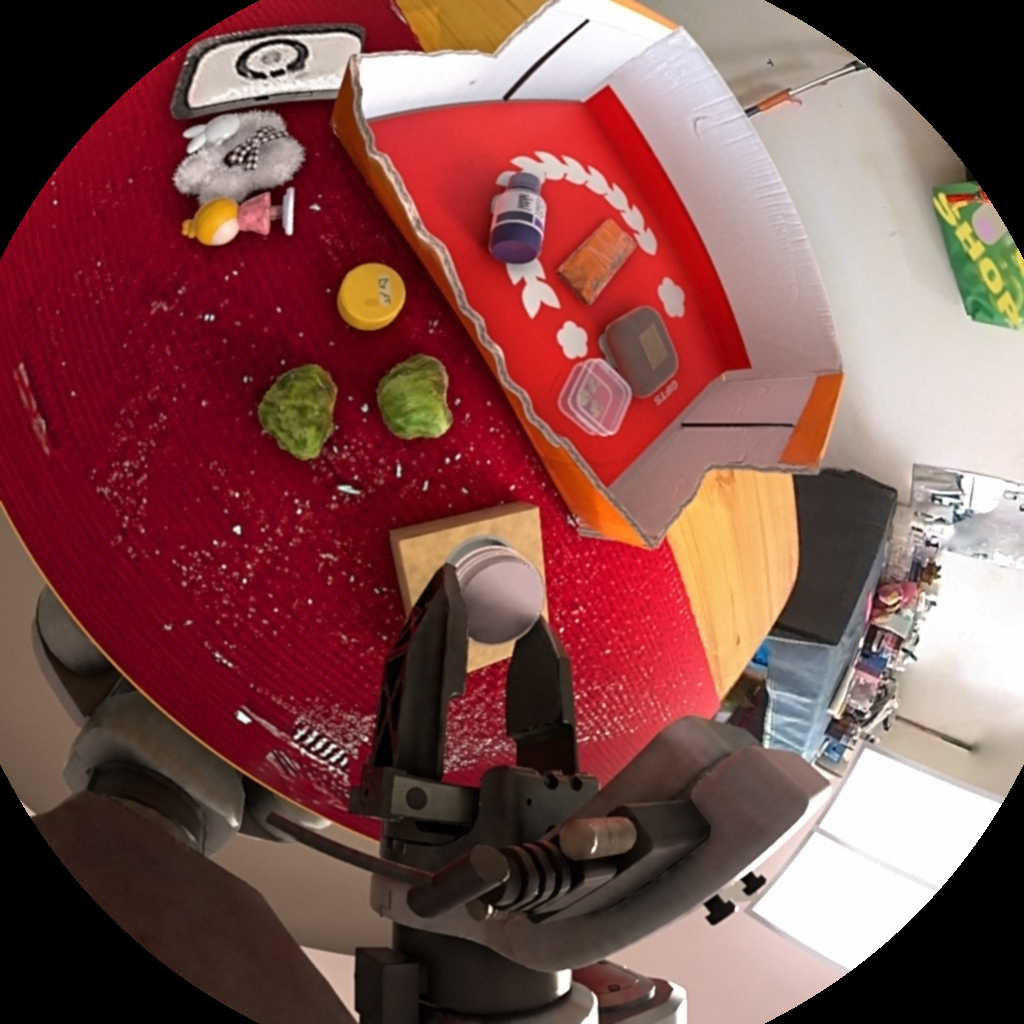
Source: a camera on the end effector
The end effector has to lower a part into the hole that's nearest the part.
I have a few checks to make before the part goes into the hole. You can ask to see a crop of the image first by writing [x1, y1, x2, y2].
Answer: [330, 460, 590, 720]
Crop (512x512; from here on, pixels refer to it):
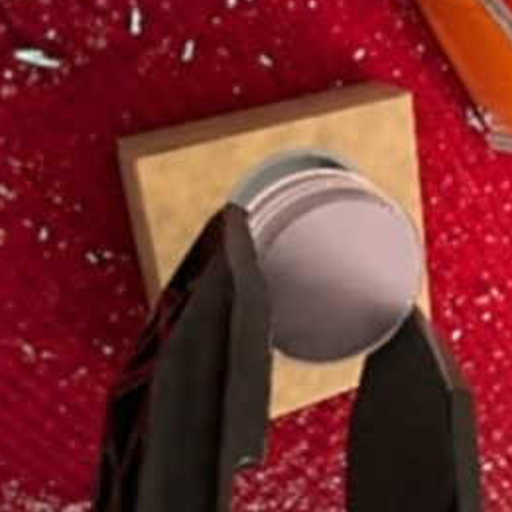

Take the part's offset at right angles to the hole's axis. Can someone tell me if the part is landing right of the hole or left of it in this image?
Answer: It's landing left of it.

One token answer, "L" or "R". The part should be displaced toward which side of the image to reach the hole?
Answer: R

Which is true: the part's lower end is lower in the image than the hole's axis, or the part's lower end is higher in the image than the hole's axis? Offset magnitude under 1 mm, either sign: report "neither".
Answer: higher
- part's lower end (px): [312, 256]
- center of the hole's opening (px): [299, 233]
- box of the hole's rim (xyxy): [223, 154, 369, 307]
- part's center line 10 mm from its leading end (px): [331, 277]
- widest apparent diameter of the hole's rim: 161 px
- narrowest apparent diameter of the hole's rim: 138 px
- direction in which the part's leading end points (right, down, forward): [-0.42, -0.24, 0.88]
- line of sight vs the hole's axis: 31 degrees
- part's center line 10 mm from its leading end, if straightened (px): [335, 273]
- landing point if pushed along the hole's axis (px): [248, 207]
